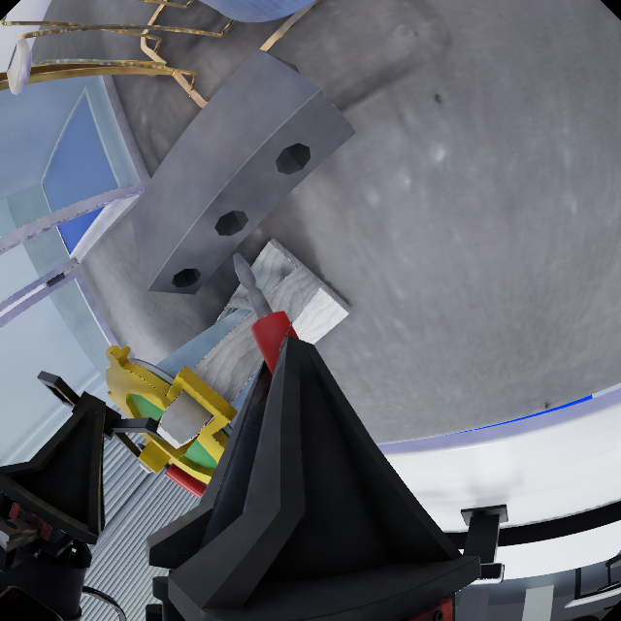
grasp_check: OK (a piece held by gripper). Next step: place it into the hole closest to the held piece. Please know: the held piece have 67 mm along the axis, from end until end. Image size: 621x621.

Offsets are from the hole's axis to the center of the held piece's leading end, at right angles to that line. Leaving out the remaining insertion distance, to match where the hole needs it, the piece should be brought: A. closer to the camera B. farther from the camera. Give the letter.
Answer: B
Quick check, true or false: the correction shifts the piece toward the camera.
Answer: False
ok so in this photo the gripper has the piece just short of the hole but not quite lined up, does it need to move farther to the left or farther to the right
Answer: farther to the right
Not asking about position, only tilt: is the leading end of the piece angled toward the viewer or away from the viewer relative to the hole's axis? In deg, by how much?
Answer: 1° toward
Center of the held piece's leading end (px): [235, 254]
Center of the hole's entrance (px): [231, 223]
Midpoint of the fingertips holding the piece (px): [290, 353]
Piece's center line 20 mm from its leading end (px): [254, 294]
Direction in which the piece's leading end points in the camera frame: [-0.47, -0.83, 0.29]
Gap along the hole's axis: 18.4 mm
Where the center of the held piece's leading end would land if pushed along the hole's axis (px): [221, 224]
